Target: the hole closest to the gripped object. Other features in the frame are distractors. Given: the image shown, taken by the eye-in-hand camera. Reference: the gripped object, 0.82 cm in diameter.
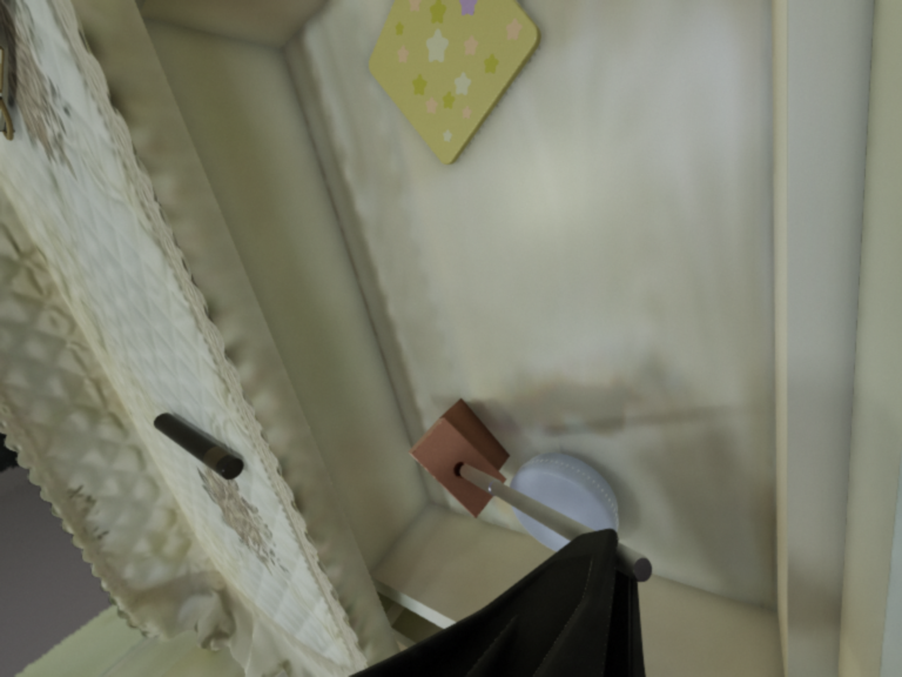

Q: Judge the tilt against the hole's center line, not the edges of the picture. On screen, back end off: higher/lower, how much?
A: Lower, 4°

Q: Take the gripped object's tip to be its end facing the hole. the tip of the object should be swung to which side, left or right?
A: right

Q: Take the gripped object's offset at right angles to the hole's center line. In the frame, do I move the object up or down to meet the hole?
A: down

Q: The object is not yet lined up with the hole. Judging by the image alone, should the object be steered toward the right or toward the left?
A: Toward the right
